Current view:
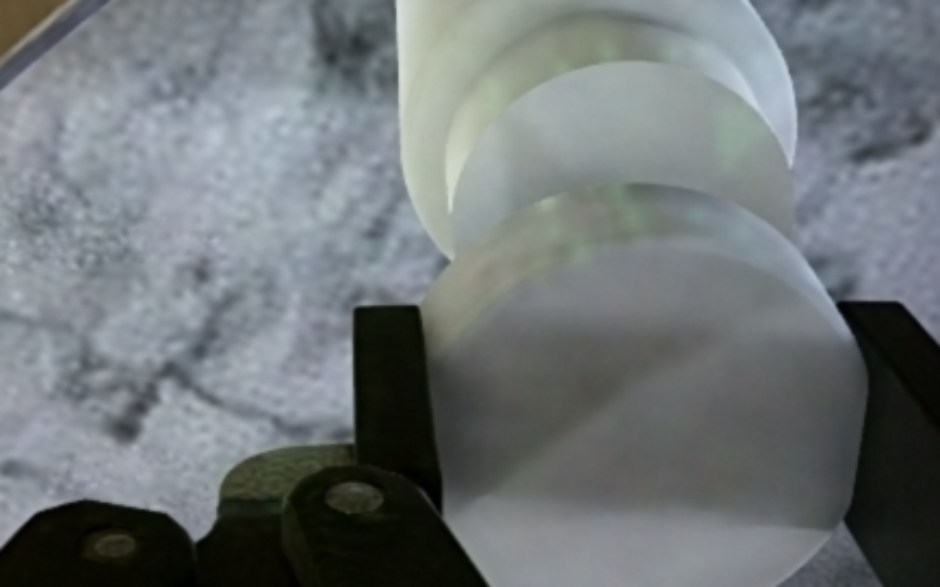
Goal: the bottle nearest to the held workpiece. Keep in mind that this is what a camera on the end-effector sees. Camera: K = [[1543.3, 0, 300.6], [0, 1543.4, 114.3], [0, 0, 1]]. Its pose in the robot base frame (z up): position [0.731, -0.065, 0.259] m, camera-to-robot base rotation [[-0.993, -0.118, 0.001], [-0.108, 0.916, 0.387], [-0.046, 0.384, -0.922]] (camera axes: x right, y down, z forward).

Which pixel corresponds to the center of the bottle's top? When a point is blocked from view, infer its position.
x=621, y=220

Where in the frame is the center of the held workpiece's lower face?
x=617, y=380

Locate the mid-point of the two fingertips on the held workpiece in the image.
x=614, y=379

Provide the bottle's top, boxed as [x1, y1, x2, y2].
[450, 62, 796, 367]

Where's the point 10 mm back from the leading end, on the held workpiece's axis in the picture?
x=636, y=432

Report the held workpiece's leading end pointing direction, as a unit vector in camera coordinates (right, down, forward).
[0.00, -0.36, 0.93]

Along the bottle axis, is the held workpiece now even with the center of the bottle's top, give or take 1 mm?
no

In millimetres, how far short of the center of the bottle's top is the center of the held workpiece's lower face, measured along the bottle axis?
23.2 mm

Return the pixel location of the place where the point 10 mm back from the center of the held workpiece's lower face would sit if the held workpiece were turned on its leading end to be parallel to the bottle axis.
x=631, y=434

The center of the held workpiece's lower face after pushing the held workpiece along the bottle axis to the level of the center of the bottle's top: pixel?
x=589, y=276

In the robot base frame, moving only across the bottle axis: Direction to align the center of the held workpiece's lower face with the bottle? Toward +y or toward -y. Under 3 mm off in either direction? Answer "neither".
-y

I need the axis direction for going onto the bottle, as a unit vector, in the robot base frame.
[0.00, 0.00, -1.00]

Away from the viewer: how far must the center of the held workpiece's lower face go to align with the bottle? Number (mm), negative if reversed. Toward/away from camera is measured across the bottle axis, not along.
-6.2

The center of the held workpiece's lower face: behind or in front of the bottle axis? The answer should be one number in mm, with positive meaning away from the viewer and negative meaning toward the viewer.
+6.2

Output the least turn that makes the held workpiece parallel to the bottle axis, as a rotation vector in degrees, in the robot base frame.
[-2, 3, 0]

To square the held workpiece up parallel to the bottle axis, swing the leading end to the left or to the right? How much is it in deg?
right, 3.3 deg

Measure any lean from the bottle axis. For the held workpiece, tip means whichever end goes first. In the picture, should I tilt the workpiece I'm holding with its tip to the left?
No

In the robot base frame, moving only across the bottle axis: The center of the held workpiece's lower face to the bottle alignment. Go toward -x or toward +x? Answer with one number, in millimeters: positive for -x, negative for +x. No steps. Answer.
+2.3

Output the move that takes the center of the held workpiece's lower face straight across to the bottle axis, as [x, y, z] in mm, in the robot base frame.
[-2.3, -8.0, 0.0]
